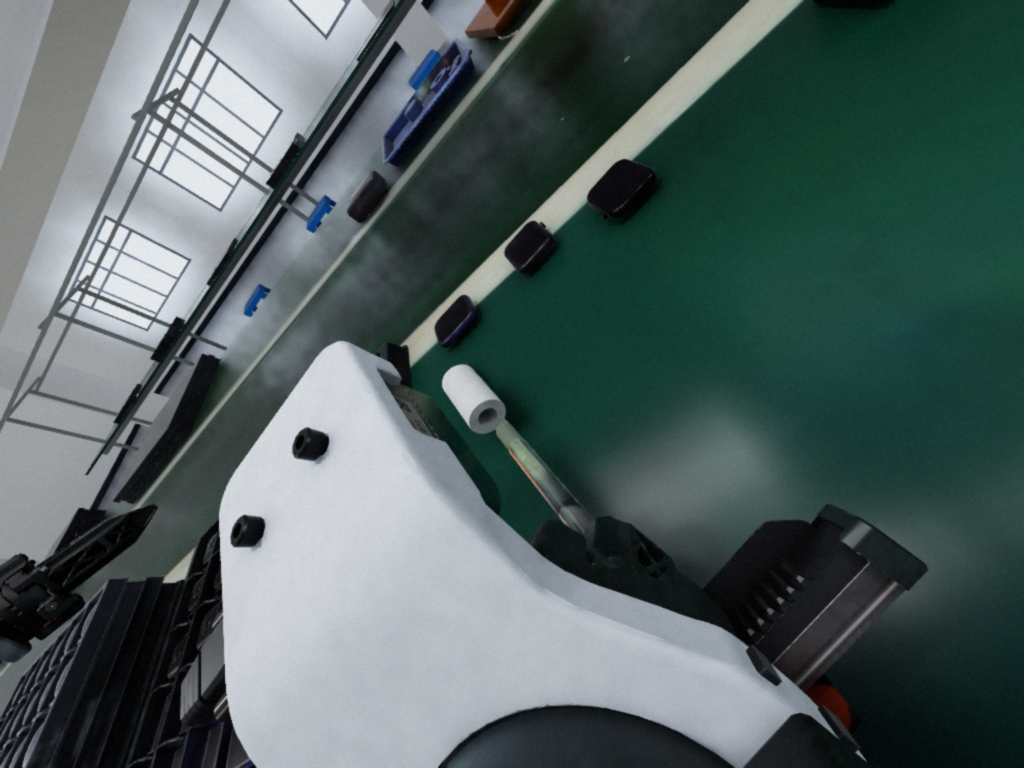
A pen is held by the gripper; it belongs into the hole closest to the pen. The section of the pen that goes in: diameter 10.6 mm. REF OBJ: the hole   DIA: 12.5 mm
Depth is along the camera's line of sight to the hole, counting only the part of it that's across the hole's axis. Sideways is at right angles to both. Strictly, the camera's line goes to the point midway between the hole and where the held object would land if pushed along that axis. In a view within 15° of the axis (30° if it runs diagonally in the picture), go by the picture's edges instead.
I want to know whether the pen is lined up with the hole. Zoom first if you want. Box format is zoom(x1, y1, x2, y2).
zoom(460, 380, 570, 490)
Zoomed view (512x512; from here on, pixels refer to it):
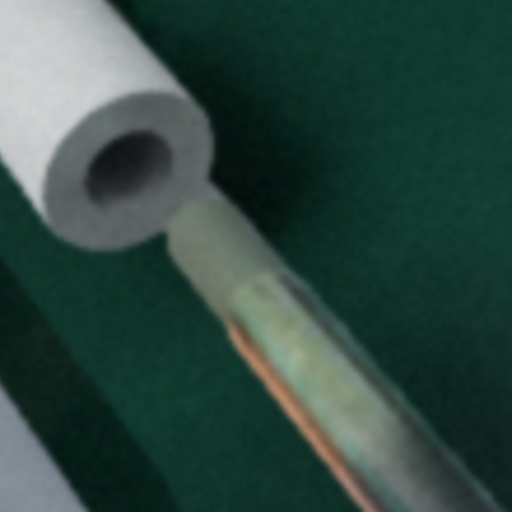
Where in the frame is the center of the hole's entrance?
(129, 172)
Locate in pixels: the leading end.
(198, 225)
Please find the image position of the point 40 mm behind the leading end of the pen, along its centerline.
(369, 435)
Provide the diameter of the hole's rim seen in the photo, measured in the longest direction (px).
97 px
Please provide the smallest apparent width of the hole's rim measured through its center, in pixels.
71 px
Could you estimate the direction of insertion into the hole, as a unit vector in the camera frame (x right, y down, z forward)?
[-0.47, -0.47, 0.75]
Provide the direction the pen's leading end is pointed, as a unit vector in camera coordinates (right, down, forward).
[-0.47, -0.47, 0.75]
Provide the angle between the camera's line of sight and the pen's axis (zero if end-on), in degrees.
45.2°
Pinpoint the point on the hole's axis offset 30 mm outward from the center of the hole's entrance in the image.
(235, 306)
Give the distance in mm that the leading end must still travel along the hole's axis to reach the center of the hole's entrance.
19.7 mm
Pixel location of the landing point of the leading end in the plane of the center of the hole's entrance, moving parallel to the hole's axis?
(130, 142)
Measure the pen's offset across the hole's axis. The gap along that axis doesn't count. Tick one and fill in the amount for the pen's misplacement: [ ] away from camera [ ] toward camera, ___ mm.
Toward camera, 4.0 mm
